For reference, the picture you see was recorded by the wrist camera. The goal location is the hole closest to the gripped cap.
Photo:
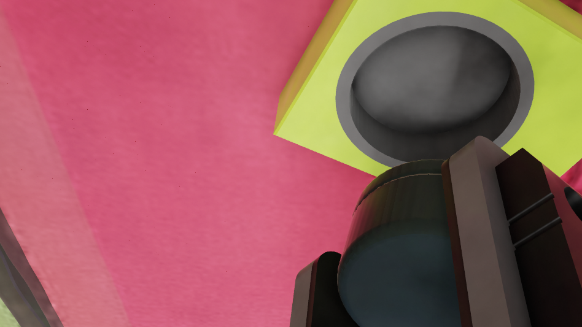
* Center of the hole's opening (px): (434, 102)
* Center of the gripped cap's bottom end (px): (438, 230)
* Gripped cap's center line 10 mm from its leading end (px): (432, 267)
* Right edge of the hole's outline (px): (520, 89)
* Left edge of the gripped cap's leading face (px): (355, 231)
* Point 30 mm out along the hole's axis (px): (449, 208)
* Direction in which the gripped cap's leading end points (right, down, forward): [0.17, -0.58, 0.79]
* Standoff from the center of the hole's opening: 28.1 mm
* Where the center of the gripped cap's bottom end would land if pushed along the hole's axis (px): (426, 131)
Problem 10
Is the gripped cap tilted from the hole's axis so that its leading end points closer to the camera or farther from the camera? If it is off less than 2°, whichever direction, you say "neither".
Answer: Farther
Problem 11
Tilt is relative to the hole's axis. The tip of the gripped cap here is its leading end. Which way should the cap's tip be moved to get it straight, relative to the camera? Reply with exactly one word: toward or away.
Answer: toward
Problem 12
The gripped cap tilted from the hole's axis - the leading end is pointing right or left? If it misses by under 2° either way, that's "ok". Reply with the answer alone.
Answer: Right
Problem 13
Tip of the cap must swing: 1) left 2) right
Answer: 1
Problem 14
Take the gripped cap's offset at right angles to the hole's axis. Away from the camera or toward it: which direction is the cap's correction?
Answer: Toward the camera.
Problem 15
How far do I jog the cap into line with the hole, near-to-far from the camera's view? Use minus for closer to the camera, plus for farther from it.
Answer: -7.7 mm
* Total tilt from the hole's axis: 15°
